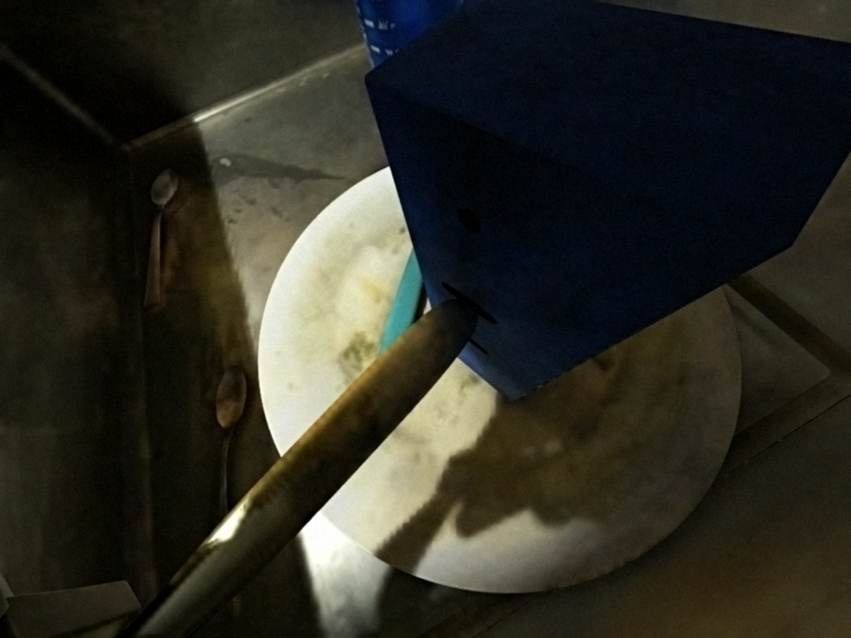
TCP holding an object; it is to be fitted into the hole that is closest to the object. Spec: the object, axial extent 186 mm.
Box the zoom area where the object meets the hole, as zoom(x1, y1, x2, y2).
zoom(320, 220, 550, 450)
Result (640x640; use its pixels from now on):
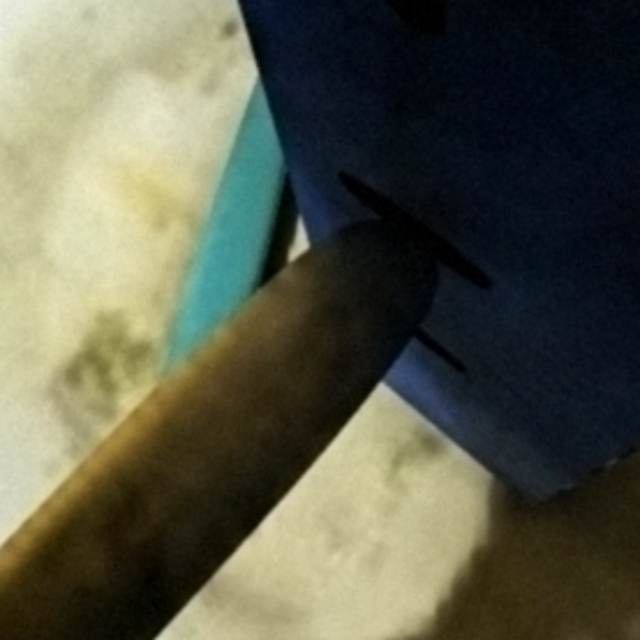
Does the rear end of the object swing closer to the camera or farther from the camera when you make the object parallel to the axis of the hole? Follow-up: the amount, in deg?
farther, 6 degrees
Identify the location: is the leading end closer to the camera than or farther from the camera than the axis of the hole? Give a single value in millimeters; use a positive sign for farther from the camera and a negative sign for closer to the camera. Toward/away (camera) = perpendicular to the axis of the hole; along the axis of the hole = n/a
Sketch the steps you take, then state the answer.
Leading end at (411, 235), hole at (411, 229)
Gap along the axis ≈ 0.6 mm
Pushed straight in, it lands at (415, 231)
Its miss has a component of 0.5 px closer to the camera
Scale that way ≈ 3.18 px/mm
Offset = 0.5 / 3.18 = 0.2 mm
So: -0.2
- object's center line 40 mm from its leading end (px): (137, 520)
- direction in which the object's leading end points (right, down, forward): [0.68, -0.67, 0.29]
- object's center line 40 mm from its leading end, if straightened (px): (147, 522)
